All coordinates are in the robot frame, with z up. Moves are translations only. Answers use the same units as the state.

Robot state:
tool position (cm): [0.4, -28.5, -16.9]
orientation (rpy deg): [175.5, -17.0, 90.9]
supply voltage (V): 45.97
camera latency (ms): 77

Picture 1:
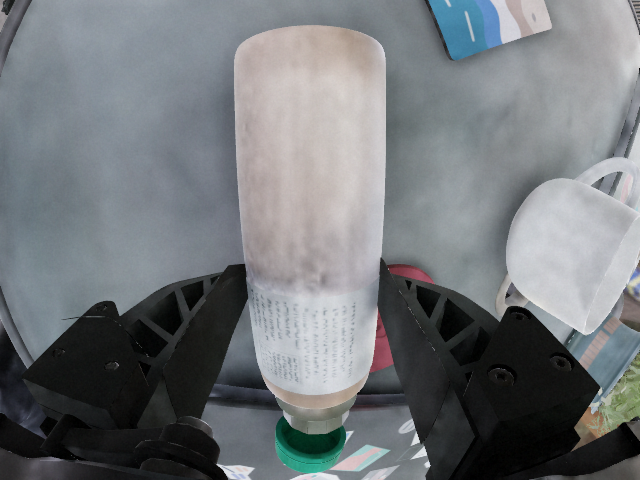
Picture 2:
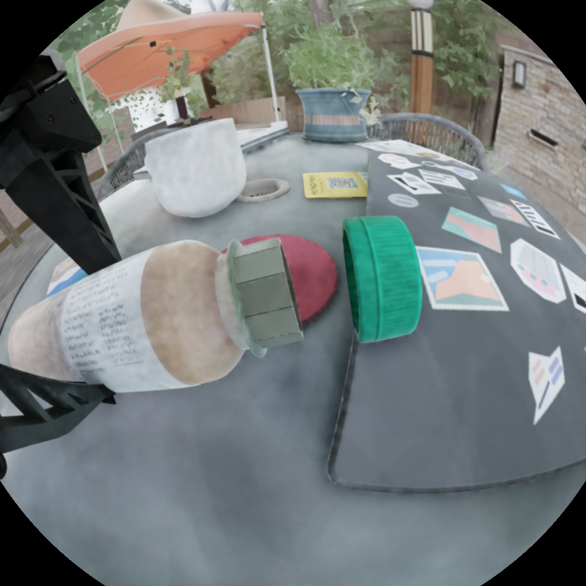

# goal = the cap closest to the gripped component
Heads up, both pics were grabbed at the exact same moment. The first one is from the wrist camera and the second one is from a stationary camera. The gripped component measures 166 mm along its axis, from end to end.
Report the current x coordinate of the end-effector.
0.4 cm

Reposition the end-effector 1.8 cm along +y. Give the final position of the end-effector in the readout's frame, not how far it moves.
[0.4, -26.7, -16.9]
